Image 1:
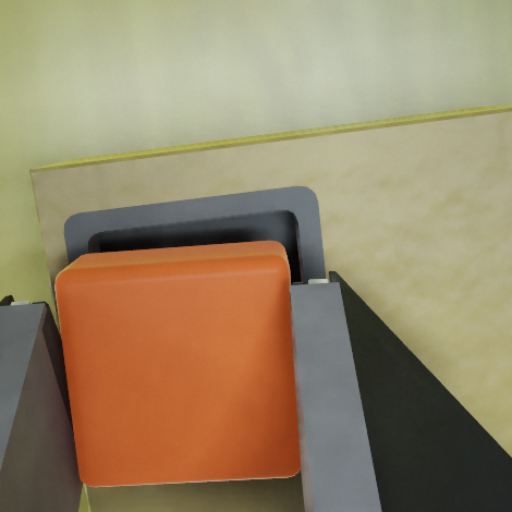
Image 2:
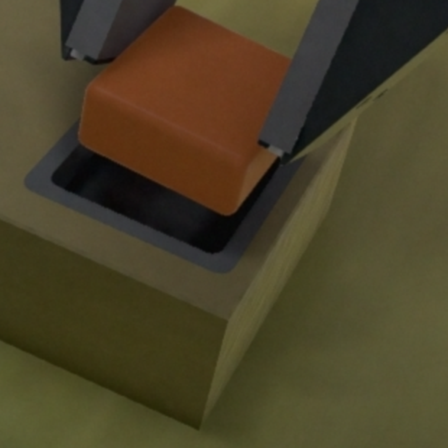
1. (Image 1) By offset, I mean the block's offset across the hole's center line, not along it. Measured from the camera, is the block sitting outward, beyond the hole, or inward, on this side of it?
Outward
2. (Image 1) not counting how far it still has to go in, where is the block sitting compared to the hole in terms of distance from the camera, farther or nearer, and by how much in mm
farther, 1.6 mm
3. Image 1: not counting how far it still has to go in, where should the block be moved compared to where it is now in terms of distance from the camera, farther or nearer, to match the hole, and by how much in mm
nearer, 1.6 mm
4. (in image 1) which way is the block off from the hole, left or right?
left
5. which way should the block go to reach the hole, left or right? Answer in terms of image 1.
right
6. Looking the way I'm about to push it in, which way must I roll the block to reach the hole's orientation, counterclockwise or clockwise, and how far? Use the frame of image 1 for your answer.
Counterclockwise, 3°.
